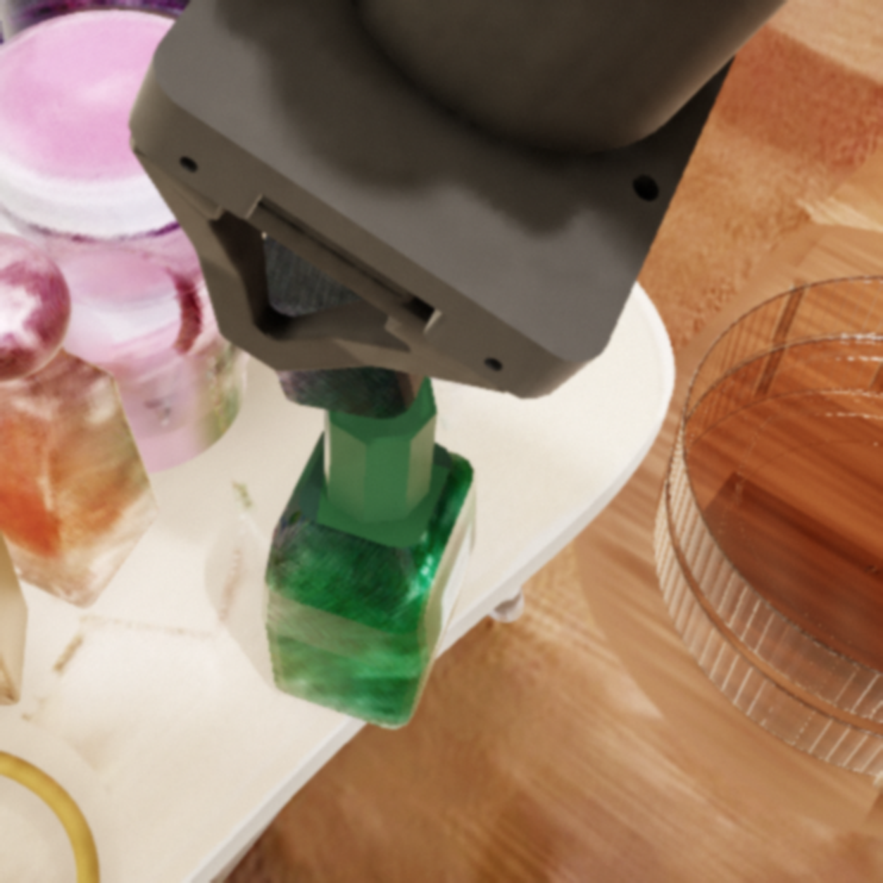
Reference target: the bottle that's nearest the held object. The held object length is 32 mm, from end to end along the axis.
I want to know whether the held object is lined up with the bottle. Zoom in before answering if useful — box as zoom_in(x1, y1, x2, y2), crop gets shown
zoom_in(210, 200, 510, 500)
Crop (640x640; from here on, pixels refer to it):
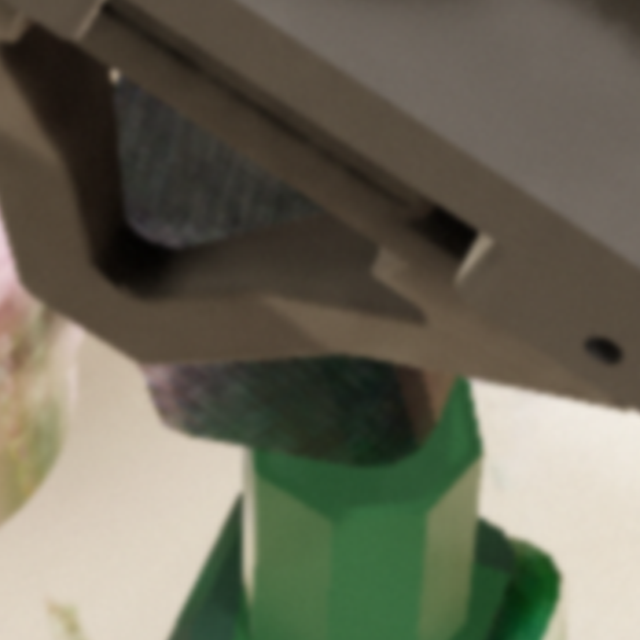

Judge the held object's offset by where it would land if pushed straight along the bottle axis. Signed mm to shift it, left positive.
-4.0 mm

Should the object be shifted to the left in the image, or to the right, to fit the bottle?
It should be shifted to the right.

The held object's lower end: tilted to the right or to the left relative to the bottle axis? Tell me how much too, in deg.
right, 12.9°

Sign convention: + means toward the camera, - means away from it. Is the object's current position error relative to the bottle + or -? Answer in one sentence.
The error is -.

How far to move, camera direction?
4.6 mm toward the camera.

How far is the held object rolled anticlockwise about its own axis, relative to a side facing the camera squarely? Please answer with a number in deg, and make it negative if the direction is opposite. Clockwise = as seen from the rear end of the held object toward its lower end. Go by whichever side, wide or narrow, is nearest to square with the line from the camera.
-34.4

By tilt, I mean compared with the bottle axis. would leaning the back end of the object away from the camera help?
yes

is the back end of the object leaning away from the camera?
no

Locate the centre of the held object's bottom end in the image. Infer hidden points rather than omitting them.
[325, 323]

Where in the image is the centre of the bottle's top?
[363, 424]

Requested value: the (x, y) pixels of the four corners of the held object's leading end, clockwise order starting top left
[241, 181], [515, 223], [416, 477], [131, 426]

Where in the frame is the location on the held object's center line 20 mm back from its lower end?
[280, 189]

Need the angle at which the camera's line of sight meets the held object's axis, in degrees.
39.3°

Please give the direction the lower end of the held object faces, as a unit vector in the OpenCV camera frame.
[0.16, 0.55, 0.82]

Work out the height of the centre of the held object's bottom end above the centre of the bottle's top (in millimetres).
9.4 mm

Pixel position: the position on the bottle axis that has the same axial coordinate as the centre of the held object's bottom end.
[366, 363]

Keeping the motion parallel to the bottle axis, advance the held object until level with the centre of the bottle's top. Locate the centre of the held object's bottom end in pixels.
[323, 384]
